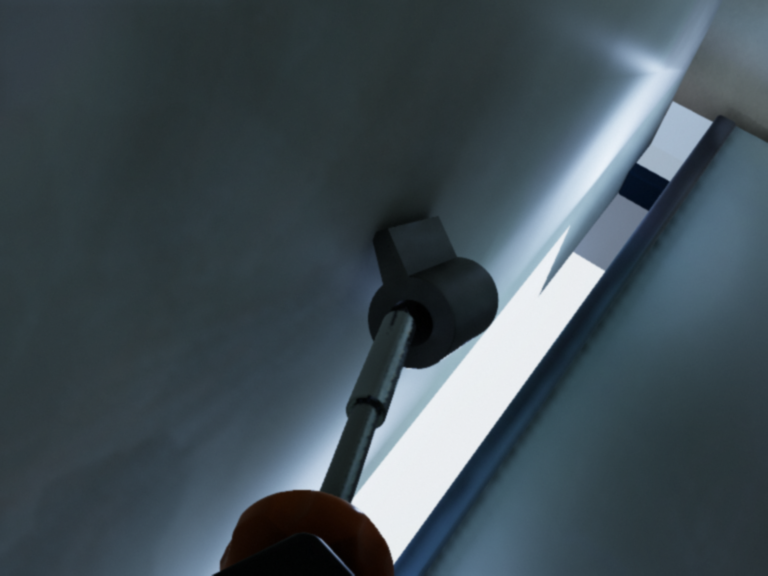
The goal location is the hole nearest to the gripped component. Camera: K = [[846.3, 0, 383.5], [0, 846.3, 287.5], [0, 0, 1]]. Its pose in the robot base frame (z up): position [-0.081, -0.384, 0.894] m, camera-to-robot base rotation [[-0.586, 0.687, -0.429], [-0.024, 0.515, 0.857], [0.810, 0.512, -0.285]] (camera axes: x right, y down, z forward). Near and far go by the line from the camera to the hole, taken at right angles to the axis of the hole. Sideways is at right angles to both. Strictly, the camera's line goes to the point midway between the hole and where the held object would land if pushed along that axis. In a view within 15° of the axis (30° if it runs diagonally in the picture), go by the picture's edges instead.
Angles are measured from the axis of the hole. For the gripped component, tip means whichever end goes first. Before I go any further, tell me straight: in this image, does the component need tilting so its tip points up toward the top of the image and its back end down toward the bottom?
No

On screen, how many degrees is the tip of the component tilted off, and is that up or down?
18°, up

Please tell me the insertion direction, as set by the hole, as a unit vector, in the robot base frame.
[-0.74, 0.67, 0.00]

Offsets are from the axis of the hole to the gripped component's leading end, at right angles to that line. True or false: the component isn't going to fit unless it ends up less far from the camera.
False

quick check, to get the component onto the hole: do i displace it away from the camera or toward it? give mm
away from the camera, 2.4 mm

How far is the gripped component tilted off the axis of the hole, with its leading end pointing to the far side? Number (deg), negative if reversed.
7

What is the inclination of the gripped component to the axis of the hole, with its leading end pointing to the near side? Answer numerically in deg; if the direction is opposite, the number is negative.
-7

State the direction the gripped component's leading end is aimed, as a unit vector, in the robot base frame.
[-0.76, 0.57, -0.32]

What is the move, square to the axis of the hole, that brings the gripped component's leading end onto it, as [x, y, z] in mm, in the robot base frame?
[3.0, 3.3, 2.3]

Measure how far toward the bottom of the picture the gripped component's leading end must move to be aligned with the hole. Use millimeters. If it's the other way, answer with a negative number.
4.3

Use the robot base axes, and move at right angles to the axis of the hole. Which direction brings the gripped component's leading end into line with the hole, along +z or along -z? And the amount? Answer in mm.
2.3 mm +z

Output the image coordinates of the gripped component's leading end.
[405, 308]

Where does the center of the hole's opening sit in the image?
[410, 323]

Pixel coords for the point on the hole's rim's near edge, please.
[429, 313]

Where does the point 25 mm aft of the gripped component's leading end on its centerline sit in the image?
[391, 348]

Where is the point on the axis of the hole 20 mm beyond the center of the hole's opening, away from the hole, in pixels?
[381, 338]

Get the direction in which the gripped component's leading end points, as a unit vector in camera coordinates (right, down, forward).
[0.17, -0.39, 0.90]

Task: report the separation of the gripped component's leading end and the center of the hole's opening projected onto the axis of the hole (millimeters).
3.4

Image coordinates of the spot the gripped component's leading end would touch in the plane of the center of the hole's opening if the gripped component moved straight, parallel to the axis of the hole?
[410, 306]

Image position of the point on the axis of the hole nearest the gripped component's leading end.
[405, 325]

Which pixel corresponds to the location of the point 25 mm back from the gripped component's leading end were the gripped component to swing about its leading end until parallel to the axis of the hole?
[367, 326]
